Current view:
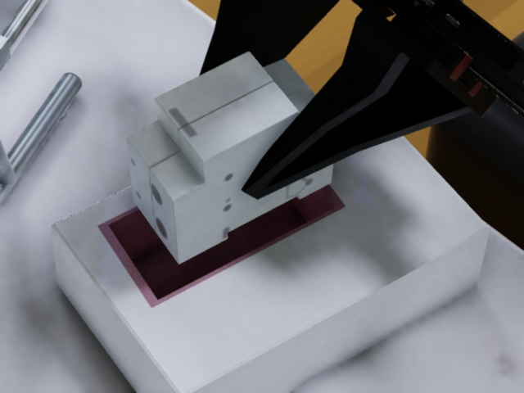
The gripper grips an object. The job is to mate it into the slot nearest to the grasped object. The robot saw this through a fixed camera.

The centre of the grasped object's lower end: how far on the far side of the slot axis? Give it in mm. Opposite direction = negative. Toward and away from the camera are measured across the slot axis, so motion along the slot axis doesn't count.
5.5
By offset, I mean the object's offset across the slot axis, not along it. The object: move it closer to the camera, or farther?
Closer
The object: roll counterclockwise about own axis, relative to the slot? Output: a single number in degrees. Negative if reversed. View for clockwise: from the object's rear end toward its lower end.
1
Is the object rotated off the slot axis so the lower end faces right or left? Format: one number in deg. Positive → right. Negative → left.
-1
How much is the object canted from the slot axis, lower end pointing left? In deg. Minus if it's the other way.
1
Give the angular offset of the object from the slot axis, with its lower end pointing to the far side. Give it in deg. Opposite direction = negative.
-1
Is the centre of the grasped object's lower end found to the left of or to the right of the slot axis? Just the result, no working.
right
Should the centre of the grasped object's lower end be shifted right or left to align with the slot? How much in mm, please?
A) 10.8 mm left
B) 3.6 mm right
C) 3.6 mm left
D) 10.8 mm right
C
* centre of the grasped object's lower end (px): (233, 193)
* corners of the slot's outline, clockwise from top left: (102, 227), (281, 138), (340, 204), (157, 300)
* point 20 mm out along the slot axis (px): (223, 181)
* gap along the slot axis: 6.7 mm
